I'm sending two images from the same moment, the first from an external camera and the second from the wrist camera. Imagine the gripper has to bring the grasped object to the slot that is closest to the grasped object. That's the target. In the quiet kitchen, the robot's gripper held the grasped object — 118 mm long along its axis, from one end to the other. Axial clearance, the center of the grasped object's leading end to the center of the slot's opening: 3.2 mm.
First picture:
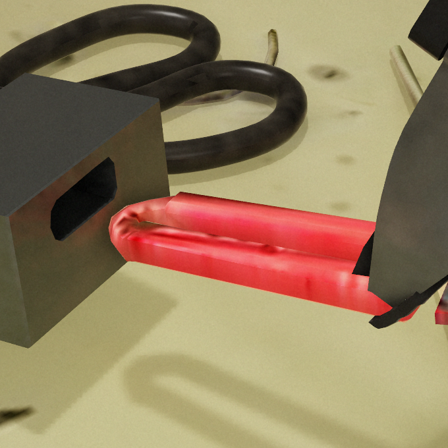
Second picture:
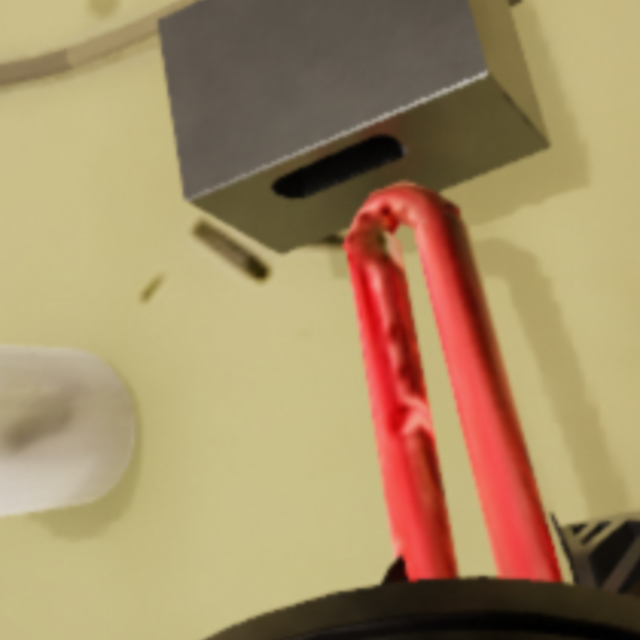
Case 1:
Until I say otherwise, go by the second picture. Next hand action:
Swing the grasped object's rear end 3° to the far side, pivoting on its leading end. Move the grasped object 9 mm left and 5 mm to the near side. Then slide it straight in.
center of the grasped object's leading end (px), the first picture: (116, 221)
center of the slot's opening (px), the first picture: (83, 200)
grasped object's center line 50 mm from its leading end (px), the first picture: (317, 260)
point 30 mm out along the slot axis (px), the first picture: (203, 227)
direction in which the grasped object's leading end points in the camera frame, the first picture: [-0.86, -0.18, 0.49]
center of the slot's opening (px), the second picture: (336, 168)
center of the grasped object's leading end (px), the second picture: (391, 187)
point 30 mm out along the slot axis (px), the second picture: (370, 329)
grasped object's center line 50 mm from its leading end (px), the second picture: (447, 461)
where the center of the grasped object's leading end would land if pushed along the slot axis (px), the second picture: (387, 171)
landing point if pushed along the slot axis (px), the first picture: (104, 219)

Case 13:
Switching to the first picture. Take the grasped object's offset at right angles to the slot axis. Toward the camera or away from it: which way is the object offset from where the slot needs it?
Away
